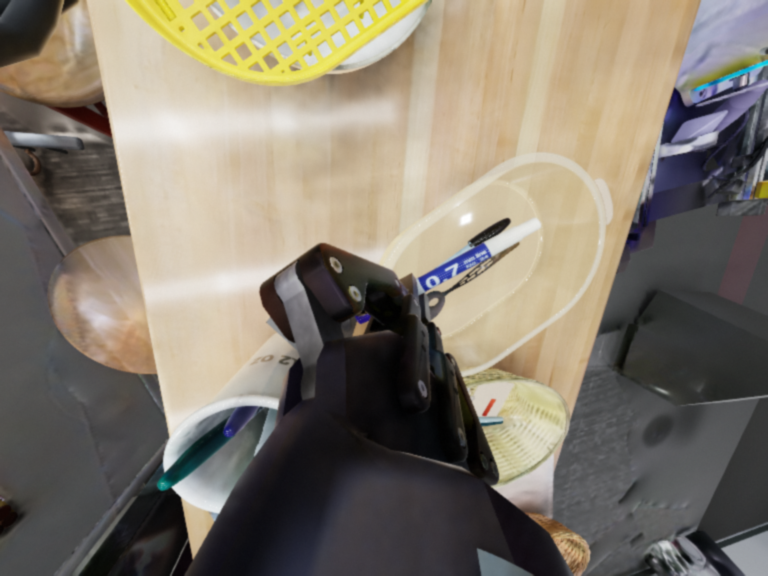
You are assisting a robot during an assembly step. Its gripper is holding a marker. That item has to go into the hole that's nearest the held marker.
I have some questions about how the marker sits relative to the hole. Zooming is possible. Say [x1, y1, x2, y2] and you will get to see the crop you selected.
[310, 280, 410, 380]
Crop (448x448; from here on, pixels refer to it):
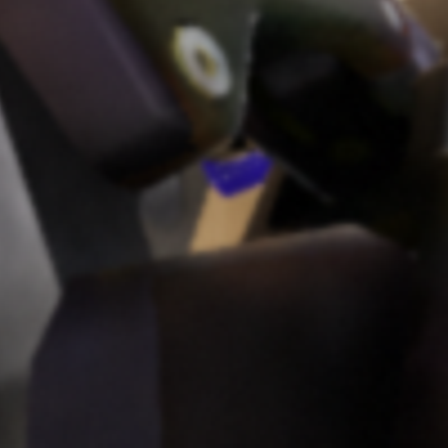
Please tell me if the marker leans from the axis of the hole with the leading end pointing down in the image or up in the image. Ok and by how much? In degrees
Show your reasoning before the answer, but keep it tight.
Leading end at [218, 172]
10 mm back along its center line: [265, 147]
If it were straight, that would be at [264, 150]
The difference has a component of 2.1 px up in the image
At about 5.83 px/mm, that's 2.1 / 5.83 = 0.4 mm
Its tail end leans asin(0.4 / 10) = 2° that way, so its leading end points down in the image
Final answer: 2 deg down
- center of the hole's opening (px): [153, 180]
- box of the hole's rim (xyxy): [123, 140, 181, 221]
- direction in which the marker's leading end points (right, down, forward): [-0.83, 0.47, 0.29]
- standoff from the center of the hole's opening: 14.3 mm
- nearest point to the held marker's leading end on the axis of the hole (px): [214, 149]
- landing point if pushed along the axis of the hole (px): [156, 203]
